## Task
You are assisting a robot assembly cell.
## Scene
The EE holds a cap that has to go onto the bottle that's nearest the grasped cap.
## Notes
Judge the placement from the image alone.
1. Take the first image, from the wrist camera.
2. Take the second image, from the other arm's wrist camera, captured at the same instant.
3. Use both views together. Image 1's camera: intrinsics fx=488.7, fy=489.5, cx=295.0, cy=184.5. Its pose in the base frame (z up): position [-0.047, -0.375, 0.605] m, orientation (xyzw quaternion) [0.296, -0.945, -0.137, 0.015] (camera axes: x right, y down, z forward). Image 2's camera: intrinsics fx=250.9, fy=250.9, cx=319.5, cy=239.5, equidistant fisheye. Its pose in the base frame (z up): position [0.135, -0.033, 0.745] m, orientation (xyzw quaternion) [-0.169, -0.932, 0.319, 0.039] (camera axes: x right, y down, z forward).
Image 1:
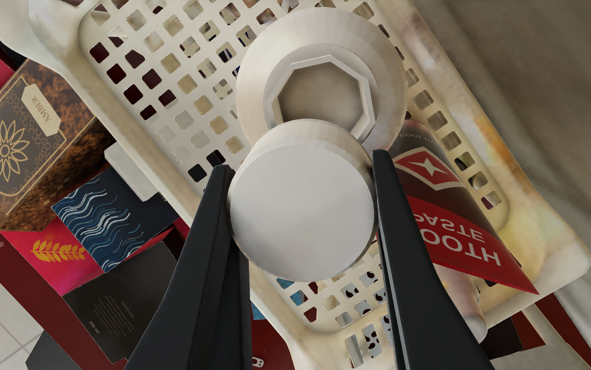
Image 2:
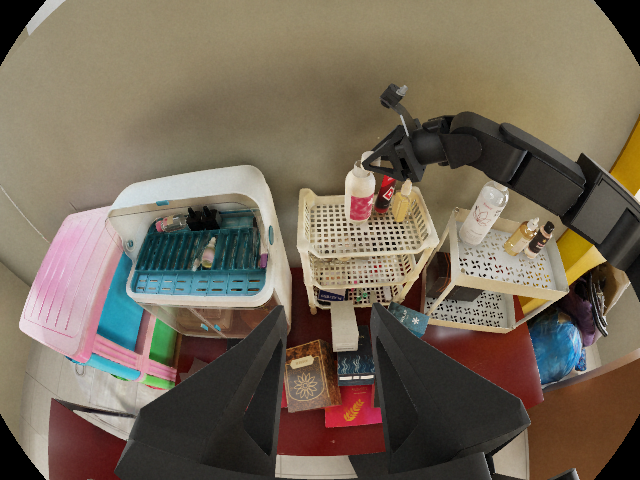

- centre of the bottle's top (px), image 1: (320, 112)
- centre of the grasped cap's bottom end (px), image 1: (308, 185)
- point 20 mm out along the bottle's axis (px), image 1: (320, 124)
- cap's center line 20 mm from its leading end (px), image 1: (302, 212)
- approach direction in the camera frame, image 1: [0.05, -0.27, 0.96]
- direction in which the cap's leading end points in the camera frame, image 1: [0.09, -0.29, 0.95]
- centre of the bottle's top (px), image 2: (362, 164)
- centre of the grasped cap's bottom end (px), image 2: (370, 166)
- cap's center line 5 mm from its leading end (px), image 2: (370, 164)
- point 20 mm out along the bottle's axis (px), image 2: (362, 155)
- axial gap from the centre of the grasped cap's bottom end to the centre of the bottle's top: 0.0049 m
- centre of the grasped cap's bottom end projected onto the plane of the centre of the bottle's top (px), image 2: (370, 168)
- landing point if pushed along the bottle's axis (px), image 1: (308, 180)

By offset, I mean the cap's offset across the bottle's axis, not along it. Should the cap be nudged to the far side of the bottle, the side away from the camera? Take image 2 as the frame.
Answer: Yes

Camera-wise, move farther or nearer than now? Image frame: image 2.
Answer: Farther

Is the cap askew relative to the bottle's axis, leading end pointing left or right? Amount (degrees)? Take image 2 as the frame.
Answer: 0°
